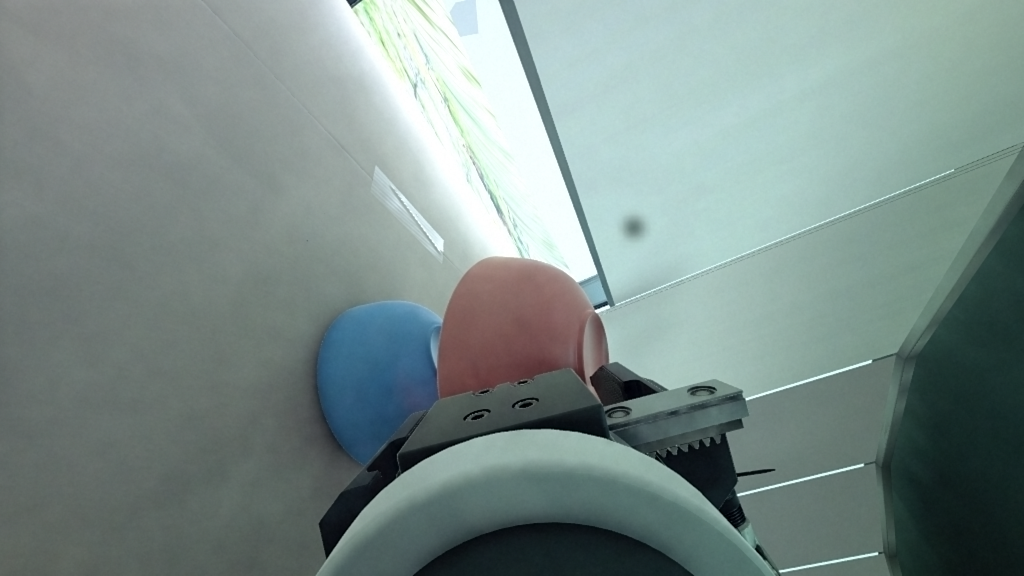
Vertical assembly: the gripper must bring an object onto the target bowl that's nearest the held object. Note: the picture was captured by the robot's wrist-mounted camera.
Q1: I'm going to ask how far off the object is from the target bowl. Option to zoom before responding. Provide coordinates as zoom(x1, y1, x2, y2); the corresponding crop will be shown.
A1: zoom(280, 200, 620, 540)
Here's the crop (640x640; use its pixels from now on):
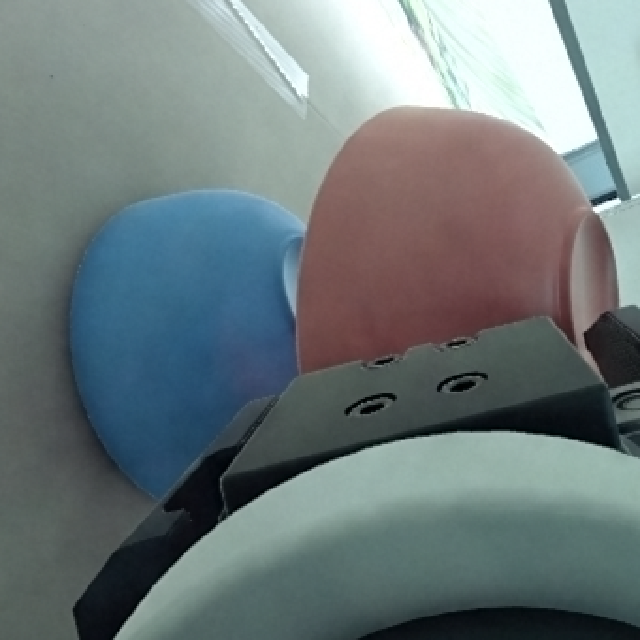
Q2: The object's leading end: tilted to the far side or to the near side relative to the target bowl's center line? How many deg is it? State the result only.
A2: Far side, 16°
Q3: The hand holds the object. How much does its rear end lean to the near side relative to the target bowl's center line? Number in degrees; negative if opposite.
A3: 16
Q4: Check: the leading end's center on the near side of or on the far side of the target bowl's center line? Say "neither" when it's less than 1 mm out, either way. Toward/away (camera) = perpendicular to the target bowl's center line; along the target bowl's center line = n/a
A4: Near side
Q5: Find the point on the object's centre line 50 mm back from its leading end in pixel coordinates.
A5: (571, 297)
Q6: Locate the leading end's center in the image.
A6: (430, 296)
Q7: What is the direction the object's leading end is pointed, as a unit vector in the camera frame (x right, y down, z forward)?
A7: [-0.86, 0.11, 0.50]
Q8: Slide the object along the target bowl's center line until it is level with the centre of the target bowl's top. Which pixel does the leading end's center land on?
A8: (301, 346)
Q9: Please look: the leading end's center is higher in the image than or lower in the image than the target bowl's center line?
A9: Lower
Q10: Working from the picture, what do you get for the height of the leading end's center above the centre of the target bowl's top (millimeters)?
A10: 53.2 mm
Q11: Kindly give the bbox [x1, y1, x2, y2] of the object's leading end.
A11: [293, 106, 508, 518]
